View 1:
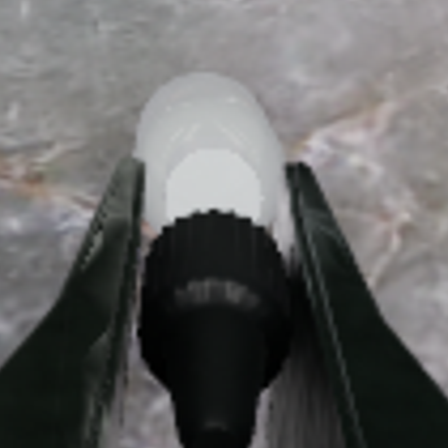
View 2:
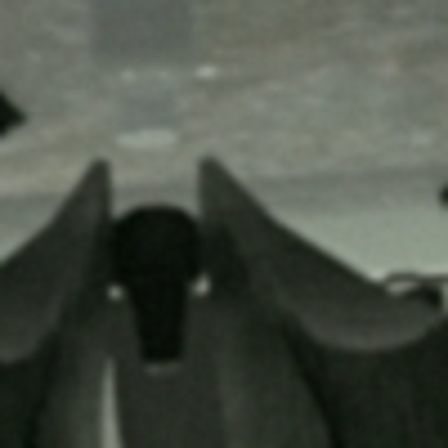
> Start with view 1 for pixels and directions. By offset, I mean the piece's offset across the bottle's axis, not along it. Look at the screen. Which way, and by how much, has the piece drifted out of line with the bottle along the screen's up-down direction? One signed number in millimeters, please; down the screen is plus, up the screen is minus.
+4 mm

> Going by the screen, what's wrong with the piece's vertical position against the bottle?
It's low

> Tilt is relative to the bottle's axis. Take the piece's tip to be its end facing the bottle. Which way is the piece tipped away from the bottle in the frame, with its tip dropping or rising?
rising

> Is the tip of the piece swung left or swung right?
It's swung right.

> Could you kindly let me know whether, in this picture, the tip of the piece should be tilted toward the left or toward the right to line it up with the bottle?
The tip should be tilted toward the left.

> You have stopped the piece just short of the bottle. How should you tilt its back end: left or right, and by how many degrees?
Right, 2°
